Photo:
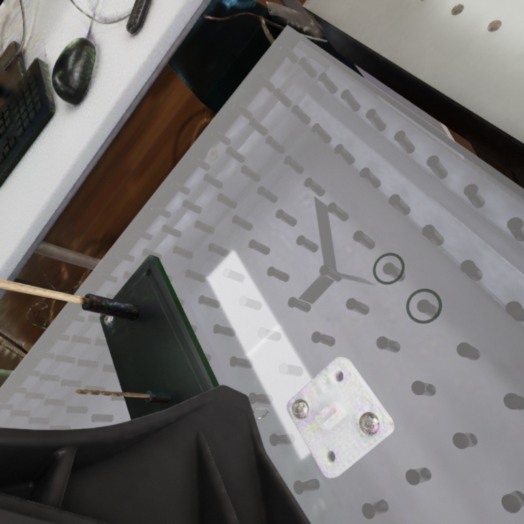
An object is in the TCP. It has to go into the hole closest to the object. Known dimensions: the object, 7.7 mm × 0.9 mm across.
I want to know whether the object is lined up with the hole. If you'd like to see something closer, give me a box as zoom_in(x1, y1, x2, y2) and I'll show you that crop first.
zoom_in(230, 330, 360, 460)
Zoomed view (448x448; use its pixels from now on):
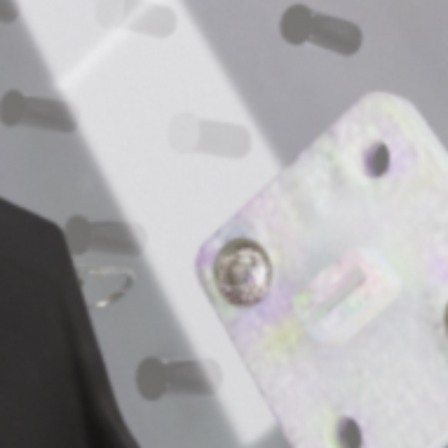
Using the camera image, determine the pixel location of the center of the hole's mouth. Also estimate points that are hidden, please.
[334, 294]
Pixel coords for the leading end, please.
[127, 290]
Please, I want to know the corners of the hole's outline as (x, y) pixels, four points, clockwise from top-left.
[303, 310], [356, 263], [365, 278], [312, 325]
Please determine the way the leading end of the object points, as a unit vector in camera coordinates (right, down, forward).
[0.68, 0.26, 0.68]
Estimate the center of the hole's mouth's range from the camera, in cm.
21.3 cm
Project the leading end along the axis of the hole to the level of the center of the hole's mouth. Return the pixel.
[297, 296]
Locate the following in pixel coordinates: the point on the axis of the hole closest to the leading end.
[167, 288]
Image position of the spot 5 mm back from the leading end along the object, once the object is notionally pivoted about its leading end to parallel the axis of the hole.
[100, 289]
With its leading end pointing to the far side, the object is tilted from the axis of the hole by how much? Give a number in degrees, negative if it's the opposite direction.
-5.6
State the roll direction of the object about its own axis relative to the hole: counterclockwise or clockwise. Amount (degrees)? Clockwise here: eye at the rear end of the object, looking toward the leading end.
Clockwise, 0.3 degrees
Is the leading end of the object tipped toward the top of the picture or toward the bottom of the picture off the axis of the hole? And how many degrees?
Down, 0.2 degrees
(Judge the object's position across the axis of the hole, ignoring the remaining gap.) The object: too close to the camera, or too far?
Too far
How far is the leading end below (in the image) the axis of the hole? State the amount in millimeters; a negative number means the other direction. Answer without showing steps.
+0.3
